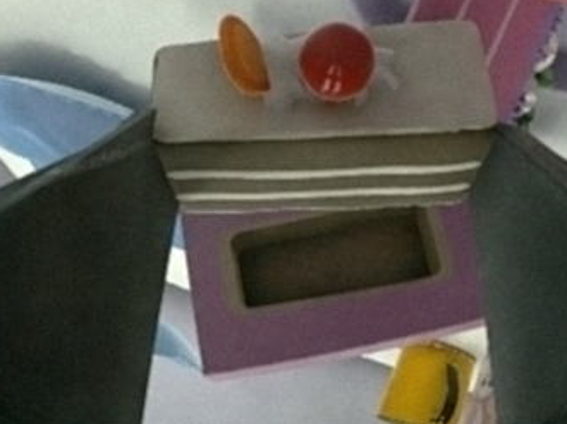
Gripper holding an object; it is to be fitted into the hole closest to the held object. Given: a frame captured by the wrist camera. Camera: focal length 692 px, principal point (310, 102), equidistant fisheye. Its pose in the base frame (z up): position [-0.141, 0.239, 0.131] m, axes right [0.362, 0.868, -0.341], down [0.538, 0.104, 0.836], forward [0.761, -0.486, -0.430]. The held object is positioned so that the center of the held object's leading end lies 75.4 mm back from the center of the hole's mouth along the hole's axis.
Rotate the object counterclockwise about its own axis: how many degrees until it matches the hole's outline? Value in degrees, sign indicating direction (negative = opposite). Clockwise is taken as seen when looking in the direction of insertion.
8
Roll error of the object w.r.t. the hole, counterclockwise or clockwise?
Clockwise
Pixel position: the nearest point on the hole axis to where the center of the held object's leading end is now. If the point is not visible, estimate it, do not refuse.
(339, 168)
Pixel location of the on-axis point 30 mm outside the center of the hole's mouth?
(336, 227)
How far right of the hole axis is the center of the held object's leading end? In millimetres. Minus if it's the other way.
-4.9
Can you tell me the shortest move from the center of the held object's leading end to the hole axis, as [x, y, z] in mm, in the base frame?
[1.9, 4.8, 0.1]
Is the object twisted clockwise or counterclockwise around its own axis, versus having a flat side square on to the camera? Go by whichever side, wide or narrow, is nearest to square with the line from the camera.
Counterclockwise
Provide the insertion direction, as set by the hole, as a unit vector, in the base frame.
[0.93, -0.37, 0.00]
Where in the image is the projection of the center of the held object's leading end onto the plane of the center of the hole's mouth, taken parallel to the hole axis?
(320, 248)
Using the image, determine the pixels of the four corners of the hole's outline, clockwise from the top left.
(227, 231), (421, 193), (443, 273), (241, 314)
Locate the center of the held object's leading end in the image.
(318, 161)
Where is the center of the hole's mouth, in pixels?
(335, 254)
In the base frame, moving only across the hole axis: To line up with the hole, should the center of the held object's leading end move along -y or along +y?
+y
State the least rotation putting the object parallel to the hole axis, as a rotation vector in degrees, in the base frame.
[1, 3, 0]
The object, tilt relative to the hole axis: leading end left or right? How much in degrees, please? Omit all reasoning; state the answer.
1° left
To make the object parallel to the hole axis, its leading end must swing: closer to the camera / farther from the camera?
Farther
